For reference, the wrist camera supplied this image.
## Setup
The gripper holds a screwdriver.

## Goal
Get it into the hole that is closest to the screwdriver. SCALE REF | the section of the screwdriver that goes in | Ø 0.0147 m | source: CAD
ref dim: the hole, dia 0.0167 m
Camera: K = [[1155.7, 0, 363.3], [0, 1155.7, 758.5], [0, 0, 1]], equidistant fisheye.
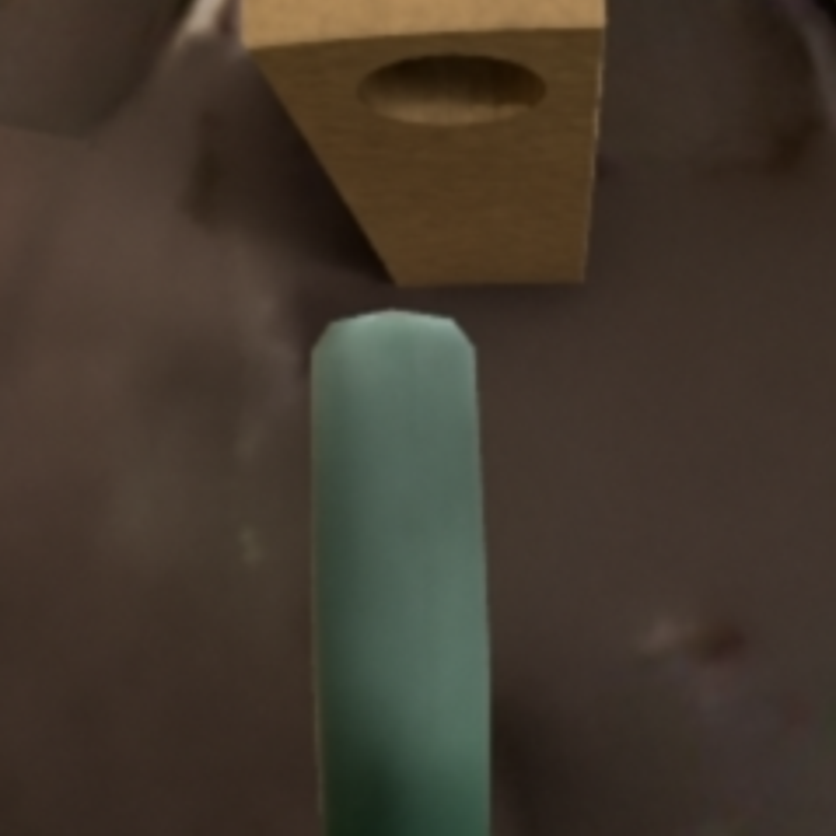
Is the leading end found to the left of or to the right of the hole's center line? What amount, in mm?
Left, 6 mm
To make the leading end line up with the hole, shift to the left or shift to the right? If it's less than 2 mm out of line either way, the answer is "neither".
Right
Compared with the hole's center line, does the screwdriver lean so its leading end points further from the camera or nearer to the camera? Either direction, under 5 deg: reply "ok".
Nearer
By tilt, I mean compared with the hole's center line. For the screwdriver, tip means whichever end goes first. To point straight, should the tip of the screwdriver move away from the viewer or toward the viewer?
away
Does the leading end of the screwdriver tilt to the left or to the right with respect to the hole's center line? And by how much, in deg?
0 deg
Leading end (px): (391, 310)
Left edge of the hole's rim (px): (355, 93)
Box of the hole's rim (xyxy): [355, 54, 546, 124]
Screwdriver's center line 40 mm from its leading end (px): (401, 751)
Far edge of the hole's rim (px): (449, 124)
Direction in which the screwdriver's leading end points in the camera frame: [-0.03, -0.94, -0.33]
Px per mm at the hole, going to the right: 11.3
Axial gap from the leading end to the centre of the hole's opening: 21 mm
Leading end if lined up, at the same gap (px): (457, 309)
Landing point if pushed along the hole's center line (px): (387, 92)
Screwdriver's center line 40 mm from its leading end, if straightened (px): (397, 769)
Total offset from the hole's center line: 6 mm
